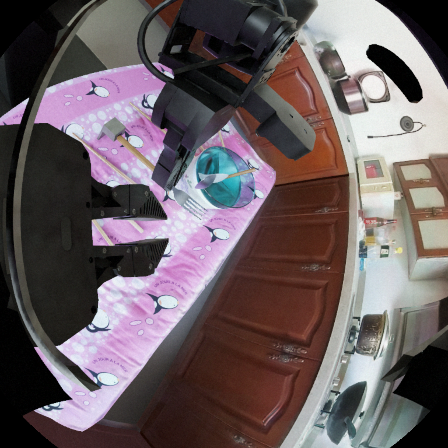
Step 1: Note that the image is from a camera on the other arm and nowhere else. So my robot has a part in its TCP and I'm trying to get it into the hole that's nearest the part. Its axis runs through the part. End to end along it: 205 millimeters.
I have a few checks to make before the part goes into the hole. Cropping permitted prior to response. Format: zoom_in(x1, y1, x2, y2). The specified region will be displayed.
zoom_in(80, 90, 180, 190)
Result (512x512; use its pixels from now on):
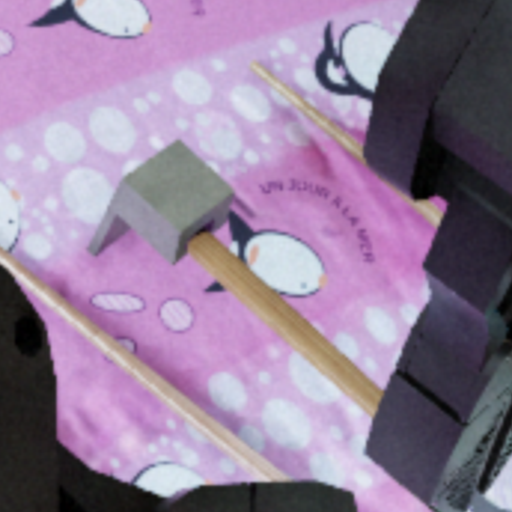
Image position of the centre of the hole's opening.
(200, 234)
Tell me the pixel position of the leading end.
(195, 239)
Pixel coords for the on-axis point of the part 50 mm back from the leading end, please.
(292, 329)
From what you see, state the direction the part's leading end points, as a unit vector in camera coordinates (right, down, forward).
[-0.71, -0.65, -0.26]
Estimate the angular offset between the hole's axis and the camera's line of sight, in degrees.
71°
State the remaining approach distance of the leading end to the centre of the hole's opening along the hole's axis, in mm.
1 mm
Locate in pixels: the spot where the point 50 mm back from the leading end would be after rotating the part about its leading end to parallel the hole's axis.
(295, 331)
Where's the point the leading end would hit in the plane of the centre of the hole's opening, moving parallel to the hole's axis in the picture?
(194, 238)
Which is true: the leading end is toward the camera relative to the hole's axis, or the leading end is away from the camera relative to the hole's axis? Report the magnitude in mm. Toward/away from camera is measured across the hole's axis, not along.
Can't tell exactly from this view: probably between 10 mm toward and 4 mm away. I'd look again from closer, or from another side.
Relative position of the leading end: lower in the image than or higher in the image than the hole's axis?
Lower
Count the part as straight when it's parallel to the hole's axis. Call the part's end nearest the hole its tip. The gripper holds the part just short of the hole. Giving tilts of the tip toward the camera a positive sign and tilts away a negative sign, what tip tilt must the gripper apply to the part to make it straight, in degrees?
+7°
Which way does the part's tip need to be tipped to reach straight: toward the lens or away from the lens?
Toward the lens, by 7°.
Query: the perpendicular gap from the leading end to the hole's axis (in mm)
3 mm
